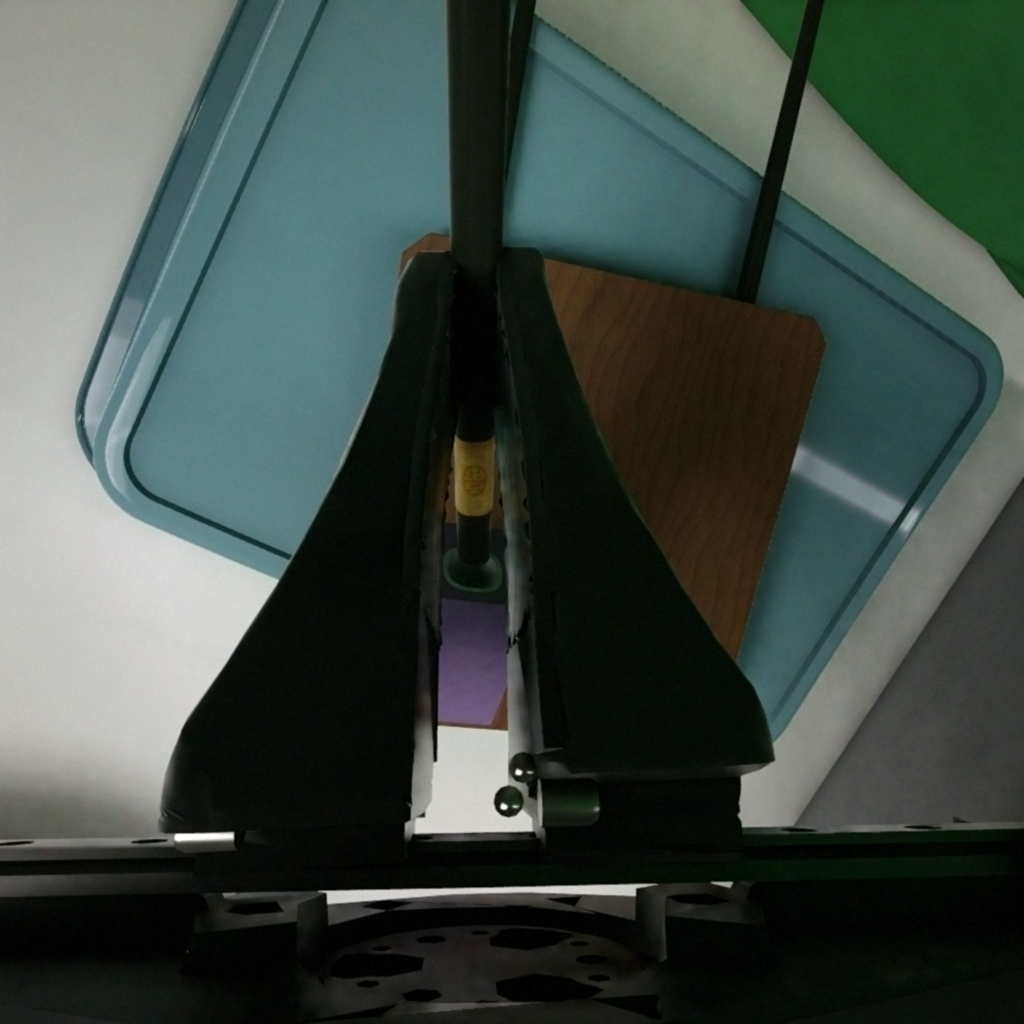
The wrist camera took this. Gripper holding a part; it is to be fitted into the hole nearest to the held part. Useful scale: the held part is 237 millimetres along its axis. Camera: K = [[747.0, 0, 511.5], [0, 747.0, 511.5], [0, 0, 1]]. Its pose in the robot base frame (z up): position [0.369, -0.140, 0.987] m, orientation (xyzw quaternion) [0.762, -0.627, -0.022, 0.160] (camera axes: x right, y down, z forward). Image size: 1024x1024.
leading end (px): [473, 554]
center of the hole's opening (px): [472, 569]
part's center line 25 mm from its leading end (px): [474, 474]
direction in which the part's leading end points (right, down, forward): [-0.05, 0.63, 0.78]
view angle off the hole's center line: 46°
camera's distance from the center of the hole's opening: 15.6 cm
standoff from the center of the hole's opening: 3 mm
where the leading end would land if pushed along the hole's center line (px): [470, 563]
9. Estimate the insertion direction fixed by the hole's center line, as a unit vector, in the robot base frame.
[-0.90, -0.02, -0.44]
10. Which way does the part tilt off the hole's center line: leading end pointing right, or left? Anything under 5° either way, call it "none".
right
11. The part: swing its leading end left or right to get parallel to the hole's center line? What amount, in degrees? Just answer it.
9° left
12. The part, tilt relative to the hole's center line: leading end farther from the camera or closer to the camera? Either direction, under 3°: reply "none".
farther
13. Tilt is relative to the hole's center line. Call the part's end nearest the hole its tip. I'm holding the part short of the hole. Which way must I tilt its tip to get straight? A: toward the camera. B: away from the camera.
A
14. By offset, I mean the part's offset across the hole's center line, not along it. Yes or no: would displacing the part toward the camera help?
Yes
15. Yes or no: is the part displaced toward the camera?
No
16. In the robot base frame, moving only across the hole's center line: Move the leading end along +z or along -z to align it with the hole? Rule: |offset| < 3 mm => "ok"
ok
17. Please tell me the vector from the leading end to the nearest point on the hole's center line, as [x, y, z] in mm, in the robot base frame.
[-0.7, -0.3, 1.4]
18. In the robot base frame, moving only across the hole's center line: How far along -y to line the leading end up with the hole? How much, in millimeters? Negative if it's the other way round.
0
